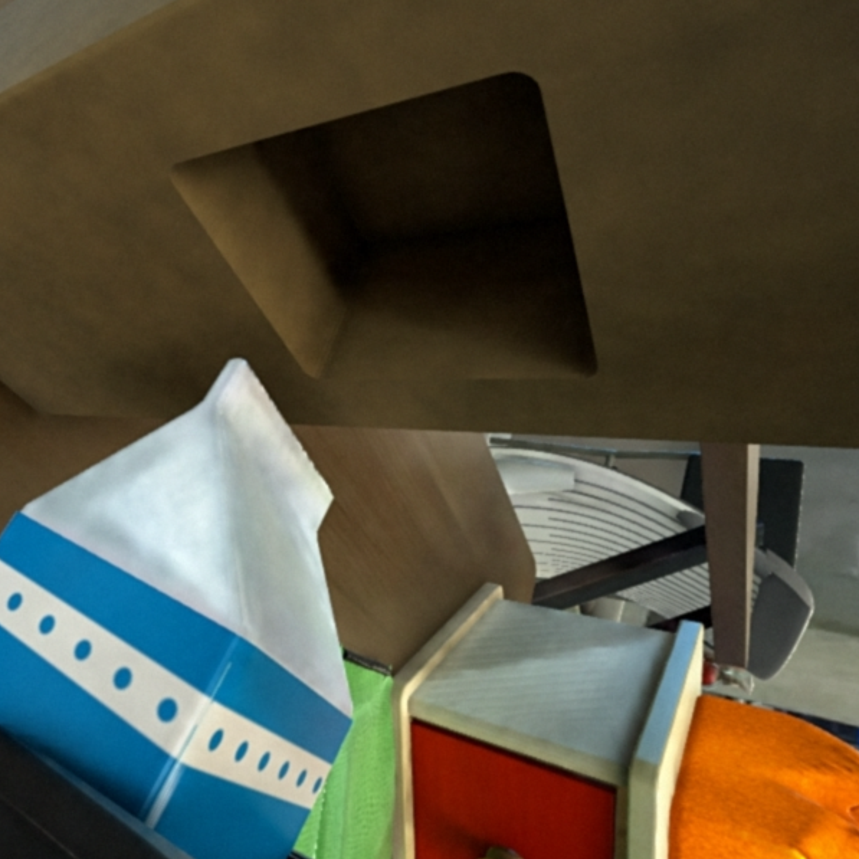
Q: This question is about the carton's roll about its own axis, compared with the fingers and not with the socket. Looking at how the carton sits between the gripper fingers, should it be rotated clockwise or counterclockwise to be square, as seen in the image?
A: Counterclockwise

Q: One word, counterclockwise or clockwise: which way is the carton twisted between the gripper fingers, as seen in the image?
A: clockwise

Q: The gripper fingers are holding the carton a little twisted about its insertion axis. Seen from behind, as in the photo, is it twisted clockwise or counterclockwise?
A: Clockwise

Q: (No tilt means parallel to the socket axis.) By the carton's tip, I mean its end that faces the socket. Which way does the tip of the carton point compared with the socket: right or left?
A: Right

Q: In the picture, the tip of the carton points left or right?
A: right

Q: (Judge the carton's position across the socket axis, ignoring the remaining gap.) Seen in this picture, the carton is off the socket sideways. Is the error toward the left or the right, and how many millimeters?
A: Toward the left, 3 mm

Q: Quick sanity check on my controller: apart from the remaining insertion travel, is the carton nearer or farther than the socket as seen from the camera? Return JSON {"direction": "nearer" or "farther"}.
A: {"direction": "farther"}

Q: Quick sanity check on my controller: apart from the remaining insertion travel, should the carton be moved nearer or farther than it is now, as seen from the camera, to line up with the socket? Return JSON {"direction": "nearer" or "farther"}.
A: {"direction": "nearer"}

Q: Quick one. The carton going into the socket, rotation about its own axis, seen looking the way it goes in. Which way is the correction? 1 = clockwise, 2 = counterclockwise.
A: 2

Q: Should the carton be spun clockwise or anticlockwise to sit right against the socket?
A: anticlockwise

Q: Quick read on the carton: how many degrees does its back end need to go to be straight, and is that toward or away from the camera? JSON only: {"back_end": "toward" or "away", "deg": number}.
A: {"back_end": "toward", "deg": 6}
